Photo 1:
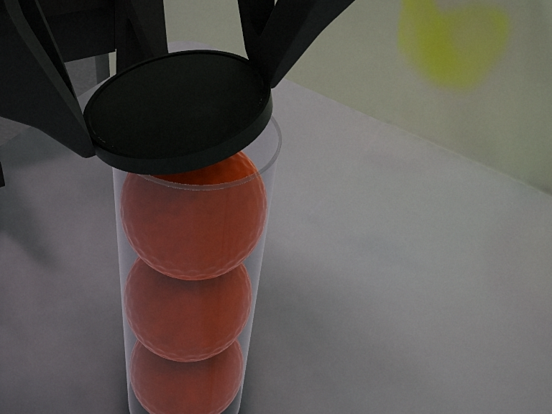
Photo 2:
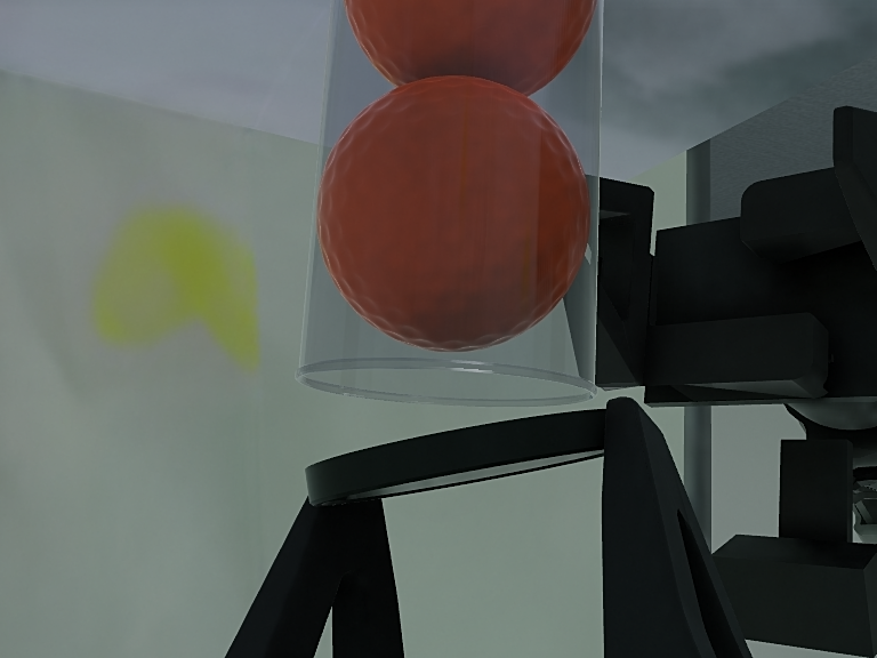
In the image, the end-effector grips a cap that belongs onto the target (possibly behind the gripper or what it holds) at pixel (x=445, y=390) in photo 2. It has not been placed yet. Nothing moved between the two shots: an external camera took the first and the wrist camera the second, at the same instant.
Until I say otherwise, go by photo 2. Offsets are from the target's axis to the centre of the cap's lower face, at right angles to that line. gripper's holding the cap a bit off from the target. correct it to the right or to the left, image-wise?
to the left
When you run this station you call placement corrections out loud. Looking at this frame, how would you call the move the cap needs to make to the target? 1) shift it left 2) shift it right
1
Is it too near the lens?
Yes
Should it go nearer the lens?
No
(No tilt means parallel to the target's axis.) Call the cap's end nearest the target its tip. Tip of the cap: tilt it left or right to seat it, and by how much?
Right by 13°
